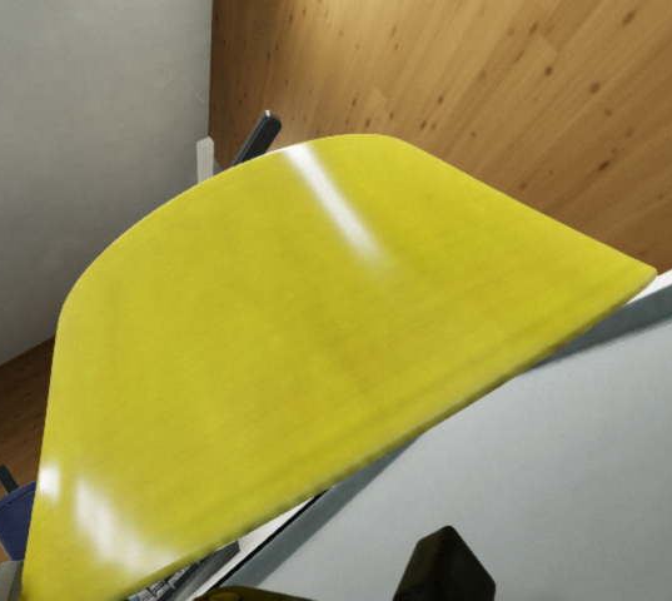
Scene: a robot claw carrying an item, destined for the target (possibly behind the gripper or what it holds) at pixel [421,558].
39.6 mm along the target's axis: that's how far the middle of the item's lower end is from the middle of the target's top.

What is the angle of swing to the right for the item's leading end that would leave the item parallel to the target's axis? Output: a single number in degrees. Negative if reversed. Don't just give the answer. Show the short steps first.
Leading end at (351, 437)
50 mm back along its center line: (274, 296)
If it were straight, that would be at (254, 306)
The difference has a component of 22.8 px to the right
At about 3.15 px/mm, that's 22.8 / 3.15 = 7.2 mm
Its tail end leans asin(7.2 / 50) = 8° that way, so its leading end points to the left
Final answer: +8
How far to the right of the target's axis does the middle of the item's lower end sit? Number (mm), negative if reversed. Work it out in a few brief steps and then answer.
Leading end at (351, 437), target at (421, 558)
Gap along the axis ≈ 39.6 mm
Pushed straight on, it lands at (435, 551)
Its miss has a component of 15.7 px to the right
Scale that way ≈ 3.5 px/mm
Offset = 15.7 / 3.5 = 4.5 mm
Final answer: +4.5
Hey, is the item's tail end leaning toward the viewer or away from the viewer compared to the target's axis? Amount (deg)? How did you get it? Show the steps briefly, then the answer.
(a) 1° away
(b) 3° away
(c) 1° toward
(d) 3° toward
If it were straight, the item would be seen about 84° from end-on
It's seen about 87° from end-on
Its tail end leans 87 - 84 = 3° away from the viewer, so its leading end points toward the viewer
Final answer: b
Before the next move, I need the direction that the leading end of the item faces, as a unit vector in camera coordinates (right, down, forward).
[0.48, 0.85, -0.22]
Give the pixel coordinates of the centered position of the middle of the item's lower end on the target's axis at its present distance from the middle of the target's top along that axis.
(339, 446)
